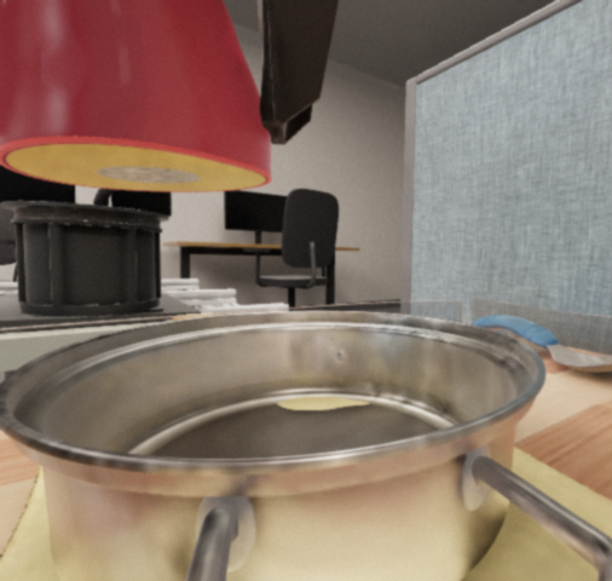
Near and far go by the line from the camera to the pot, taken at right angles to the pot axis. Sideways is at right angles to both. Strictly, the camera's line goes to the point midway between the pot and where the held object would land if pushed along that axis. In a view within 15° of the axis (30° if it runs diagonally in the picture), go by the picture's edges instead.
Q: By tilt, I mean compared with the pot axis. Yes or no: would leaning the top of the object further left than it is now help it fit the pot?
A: no
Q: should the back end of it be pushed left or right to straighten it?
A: right
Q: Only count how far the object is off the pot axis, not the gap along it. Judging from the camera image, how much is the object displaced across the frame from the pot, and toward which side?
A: 29.8 mm toward the left
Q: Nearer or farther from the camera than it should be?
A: nearer
